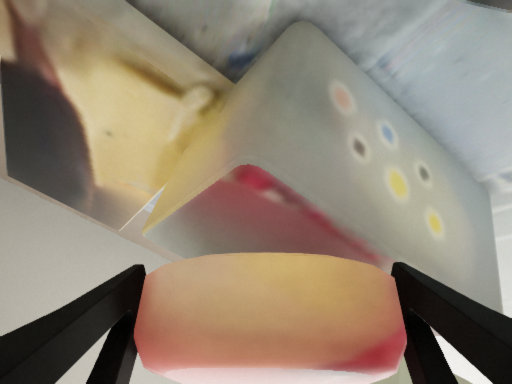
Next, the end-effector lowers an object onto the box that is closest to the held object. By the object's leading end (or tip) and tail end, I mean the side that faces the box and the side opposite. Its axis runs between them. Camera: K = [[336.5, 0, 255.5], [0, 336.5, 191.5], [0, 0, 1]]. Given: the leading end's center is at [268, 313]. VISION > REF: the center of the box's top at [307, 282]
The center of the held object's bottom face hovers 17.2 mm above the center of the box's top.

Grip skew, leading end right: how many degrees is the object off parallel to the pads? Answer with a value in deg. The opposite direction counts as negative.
1.1

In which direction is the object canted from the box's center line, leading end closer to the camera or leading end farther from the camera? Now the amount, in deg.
closer, 0.3°

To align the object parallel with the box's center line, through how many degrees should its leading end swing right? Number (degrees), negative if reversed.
14.9

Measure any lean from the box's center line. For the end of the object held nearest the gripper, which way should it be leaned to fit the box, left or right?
left

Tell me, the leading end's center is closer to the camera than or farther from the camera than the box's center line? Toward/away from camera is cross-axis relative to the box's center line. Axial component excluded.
farther

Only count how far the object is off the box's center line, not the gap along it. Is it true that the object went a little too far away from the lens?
Yes

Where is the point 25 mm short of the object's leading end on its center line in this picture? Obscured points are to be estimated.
[268, 376]

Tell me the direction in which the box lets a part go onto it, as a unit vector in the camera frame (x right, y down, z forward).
[0.28, -0.80, 0.53]

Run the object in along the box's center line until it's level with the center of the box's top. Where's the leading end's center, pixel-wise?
[277, 278]

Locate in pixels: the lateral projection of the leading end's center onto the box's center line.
[300, 319]

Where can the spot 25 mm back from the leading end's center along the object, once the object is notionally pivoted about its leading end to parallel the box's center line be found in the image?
[252, 374]
